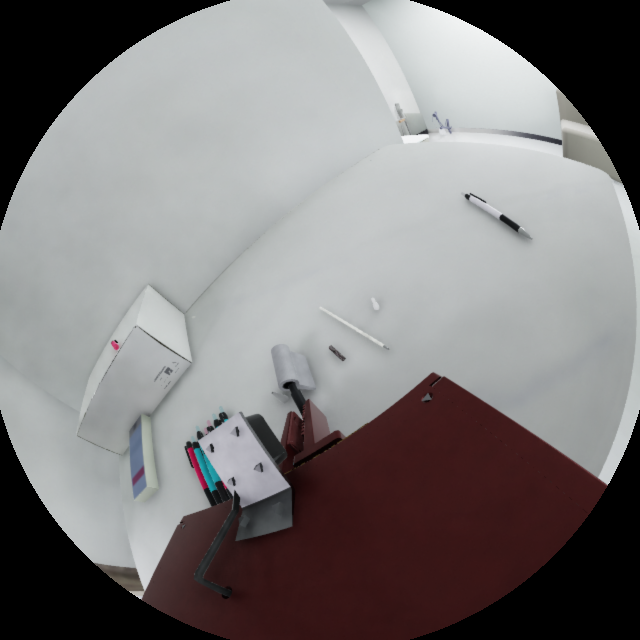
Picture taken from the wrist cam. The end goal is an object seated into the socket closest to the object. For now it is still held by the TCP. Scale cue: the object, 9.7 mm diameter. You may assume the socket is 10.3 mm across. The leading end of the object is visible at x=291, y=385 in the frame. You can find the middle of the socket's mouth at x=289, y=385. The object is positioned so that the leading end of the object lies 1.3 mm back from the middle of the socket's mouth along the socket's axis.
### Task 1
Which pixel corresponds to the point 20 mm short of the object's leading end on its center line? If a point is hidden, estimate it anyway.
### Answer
x=301, y=403
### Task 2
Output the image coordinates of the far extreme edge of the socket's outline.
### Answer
x=289, y=388
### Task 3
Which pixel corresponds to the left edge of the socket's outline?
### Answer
x=283, y=386
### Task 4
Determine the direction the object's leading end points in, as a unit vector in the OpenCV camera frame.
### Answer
[-0.47, -0.57, 0.67]
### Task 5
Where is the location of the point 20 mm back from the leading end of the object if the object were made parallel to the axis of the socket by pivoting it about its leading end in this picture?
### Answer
x=297, y=404
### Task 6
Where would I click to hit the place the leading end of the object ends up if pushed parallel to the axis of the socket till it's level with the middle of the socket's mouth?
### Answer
x=291, y=384
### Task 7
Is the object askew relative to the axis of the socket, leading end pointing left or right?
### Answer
Left
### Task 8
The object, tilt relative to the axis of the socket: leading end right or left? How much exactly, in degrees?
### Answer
Left, 11 degrees
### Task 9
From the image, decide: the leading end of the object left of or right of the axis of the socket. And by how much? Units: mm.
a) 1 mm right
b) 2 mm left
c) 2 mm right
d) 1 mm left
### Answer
c
